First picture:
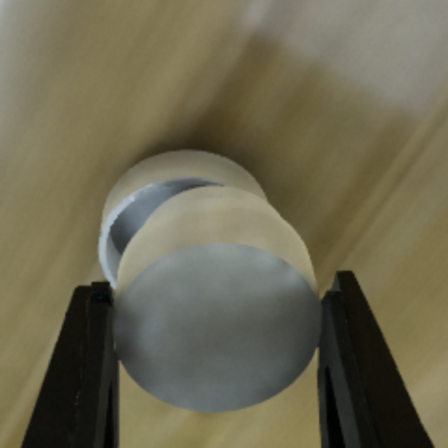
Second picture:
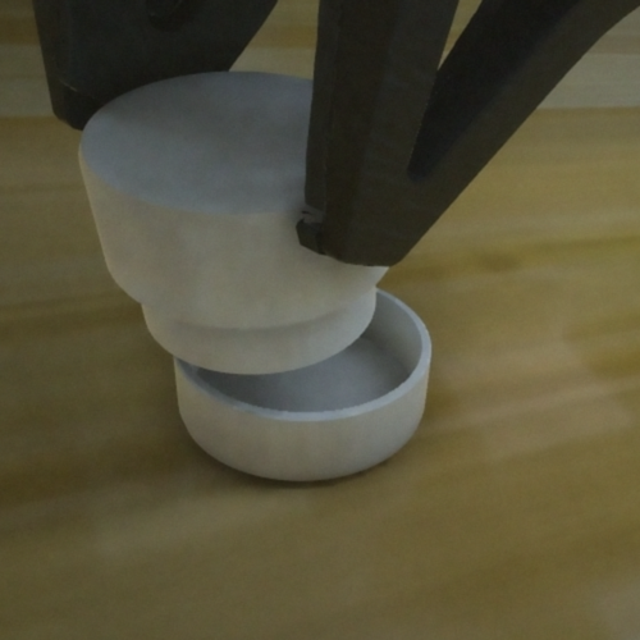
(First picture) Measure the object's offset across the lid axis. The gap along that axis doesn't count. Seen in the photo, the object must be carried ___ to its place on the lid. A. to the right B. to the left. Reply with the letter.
B

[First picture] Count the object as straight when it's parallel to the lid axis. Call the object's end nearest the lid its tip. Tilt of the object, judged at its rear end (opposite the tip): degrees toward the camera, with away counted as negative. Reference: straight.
6°

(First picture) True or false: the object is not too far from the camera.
True

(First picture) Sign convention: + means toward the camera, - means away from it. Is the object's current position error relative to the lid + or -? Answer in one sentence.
The error is +.

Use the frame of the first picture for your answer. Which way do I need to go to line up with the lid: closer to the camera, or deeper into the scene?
Deeper into the scene.
